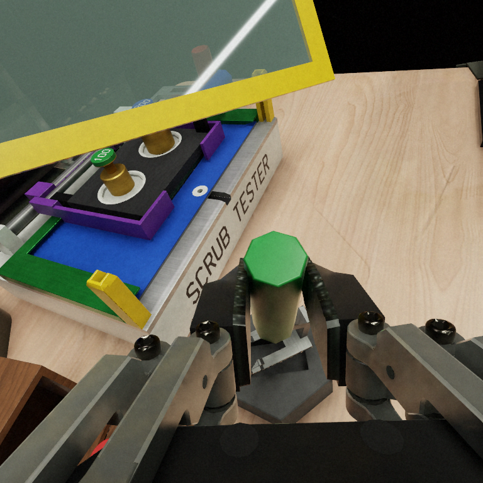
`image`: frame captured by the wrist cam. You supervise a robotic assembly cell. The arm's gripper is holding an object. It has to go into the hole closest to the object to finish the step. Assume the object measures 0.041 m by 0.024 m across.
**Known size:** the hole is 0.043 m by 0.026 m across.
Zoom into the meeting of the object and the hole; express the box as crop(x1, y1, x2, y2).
crop(110, 140, 380, 410)
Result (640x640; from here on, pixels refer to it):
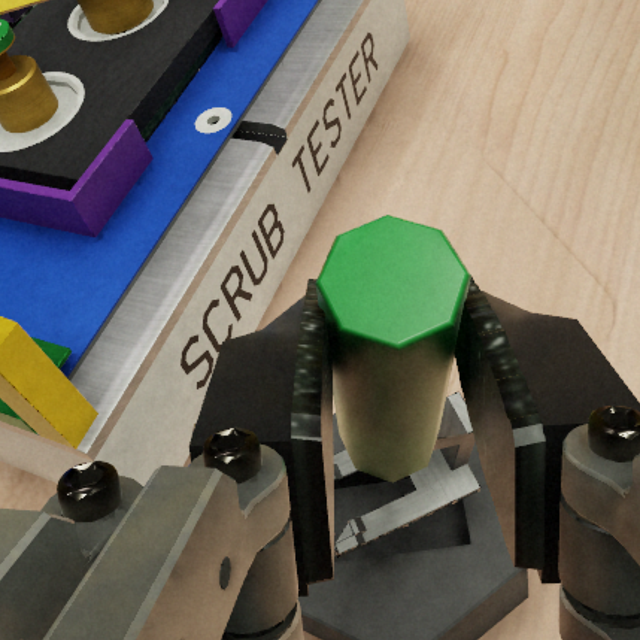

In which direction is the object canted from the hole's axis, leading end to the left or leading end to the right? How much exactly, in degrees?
5° left

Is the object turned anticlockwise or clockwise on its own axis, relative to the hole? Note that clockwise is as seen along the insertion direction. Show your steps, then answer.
Across its leading end, its midline runs from (319, 514) to (458, 449)
Matched to the hole, that would run from (312, 489) to (466, 473)
So it's rolled about 19° anticlockwise
Answer: anticlockwise

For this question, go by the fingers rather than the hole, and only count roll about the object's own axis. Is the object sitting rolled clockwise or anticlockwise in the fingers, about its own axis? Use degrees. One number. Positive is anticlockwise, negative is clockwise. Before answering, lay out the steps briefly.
Across its leading end, its midline runs from (319, 514) to (458, 449)
Square in the fingers, that would run from (312, 485) to (467, 477)
So it's rolled about 22° anticlockwise
Answer: 22

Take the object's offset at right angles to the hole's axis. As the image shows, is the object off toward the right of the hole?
Yes

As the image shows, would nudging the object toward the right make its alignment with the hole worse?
Yes

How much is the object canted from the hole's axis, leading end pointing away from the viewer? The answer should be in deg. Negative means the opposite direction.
12

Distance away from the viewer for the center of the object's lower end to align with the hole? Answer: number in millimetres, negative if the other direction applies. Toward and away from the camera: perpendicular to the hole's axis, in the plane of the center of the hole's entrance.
1.1

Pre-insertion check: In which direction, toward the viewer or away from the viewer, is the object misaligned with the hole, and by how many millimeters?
Toward the viewer, 1.1 mm
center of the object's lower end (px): (389, 481)
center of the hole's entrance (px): (386, 508)
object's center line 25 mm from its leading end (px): (390, 455)
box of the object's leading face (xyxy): [301, 410, 480, 559]
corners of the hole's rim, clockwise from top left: (310, 475), (454, 454), (471, 544), (315, 564)
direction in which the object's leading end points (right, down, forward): [0.08, 0.52, 0.85]
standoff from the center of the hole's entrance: 18.0 mm
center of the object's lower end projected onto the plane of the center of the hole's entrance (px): (398, 507)
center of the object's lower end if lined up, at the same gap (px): (376, 482)
